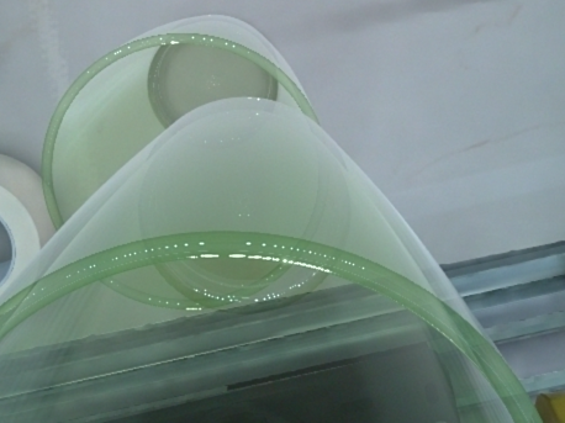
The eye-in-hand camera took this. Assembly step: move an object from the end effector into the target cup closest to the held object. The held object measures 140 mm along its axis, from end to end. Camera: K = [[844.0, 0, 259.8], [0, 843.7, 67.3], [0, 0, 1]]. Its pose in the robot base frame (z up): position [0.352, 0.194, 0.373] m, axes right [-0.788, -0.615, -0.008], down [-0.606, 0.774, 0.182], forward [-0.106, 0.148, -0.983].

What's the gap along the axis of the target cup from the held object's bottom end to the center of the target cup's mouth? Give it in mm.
4.2 mm
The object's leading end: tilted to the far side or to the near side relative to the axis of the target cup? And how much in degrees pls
Far side, 1 degree
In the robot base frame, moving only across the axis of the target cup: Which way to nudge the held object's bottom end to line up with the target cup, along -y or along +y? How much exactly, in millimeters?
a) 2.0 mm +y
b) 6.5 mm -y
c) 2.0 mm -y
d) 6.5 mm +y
d
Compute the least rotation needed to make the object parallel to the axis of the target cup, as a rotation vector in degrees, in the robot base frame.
[-1, 0, 0]
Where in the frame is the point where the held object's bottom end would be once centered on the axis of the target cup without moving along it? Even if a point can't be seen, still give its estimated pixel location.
(183, 181)
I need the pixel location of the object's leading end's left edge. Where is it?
(140, 181)
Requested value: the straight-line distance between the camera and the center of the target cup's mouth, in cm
24.5 cm
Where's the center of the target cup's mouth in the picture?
(184, 177)
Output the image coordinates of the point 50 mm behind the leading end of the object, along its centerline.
(242, 270)
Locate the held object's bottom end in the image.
(245, 200)
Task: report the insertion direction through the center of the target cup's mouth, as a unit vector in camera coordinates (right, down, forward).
[0.01, -0.18, 0.98]
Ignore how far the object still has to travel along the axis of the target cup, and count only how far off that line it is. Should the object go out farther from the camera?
No
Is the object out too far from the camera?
Yes
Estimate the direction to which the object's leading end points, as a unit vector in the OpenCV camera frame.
[0.00, -0.16, 0.99]
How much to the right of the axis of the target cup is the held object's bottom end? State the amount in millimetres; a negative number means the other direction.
18.2
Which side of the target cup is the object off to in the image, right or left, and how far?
Right, 18.2 mm
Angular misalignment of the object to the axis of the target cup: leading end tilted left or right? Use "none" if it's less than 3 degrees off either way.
none
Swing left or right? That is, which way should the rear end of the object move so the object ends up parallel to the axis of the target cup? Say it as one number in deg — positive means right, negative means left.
0
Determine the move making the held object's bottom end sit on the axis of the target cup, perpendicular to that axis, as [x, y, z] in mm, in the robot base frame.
[17.1, 6.5, 0.0]
